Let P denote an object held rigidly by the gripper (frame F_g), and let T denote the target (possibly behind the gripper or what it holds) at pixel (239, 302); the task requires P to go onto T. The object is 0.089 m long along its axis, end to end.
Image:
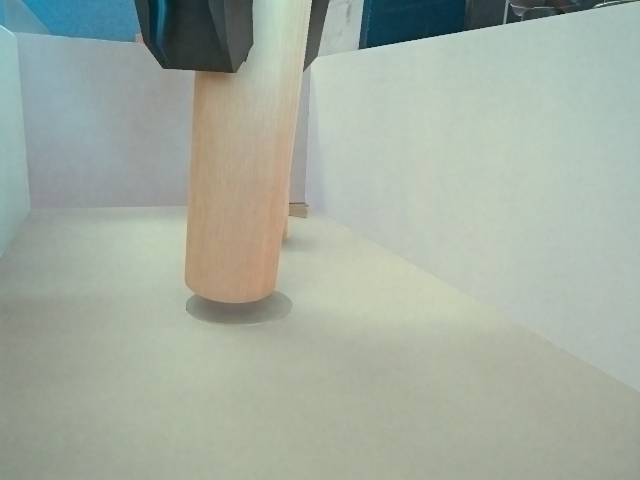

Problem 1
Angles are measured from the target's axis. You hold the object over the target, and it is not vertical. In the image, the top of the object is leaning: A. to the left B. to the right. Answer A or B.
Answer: B
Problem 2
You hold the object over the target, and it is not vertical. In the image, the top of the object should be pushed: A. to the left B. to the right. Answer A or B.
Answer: A
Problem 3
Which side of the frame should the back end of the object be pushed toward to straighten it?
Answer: Left
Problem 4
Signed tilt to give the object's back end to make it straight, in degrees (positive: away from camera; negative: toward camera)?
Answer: +9°
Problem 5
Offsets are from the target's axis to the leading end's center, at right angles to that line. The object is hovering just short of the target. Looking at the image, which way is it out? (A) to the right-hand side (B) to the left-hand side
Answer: B
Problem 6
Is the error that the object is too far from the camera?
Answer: Yes
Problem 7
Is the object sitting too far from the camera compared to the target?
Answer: Yes
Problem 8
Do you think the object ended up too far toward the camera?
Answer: No
